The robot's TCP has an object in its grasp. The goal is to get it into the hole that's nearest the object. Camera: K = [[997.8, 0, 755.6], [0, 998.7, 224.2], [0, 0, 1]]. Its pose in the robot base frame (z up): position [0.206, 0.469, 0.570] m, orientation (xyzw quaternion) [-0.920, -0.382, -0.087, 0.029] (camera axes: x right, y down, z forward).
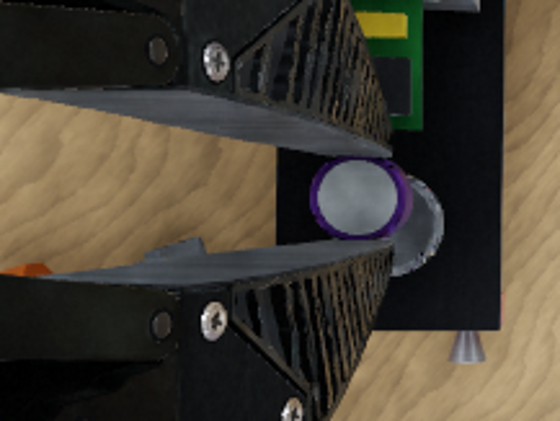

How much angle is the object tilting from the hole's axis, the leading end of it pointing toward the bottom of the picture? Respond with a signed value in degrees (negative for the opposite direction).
0
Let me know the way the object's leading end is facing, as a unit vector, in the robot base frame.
[0.00, 0.00, -1.00]
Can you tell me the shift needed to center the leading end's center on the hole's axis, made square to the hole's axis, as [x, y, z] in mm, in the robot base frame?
[4.9, -2.7, 0.0]
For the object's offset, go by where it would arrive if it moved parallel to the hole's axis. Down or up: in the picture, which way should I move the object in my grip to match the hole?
down
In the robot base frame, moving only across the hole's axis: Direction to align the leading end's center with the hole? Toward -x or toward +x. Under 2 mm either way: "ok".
+x
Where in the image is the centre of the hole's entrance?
[385, 223]
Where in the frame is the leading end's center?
[367, 198]
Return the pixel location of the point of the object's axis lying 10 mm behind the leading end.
[357, 197]
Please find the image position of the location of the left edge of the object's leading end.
[321, 198]
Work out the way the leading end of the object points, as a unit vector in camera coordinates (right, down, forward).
[-0.18, -0.01, 0.98]
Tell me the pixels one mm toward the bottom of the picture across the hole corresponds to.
4.6
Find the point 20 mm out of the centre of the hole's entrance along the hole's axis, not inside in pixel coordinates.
[367, 225]
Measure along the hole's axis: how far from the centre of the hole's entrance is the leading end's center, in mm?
Hard to tell when looking along the axis: roughly 0 to 17 mm. A look from the side would help.
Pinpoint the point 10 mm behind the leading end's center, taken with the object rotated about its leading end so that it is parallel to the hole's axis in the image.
[357, 197]
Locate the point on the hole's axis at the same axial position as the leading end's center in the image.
[375, 224]
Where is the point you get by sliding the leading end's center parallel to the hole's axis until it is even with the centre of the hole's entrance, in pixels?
[378, 198]
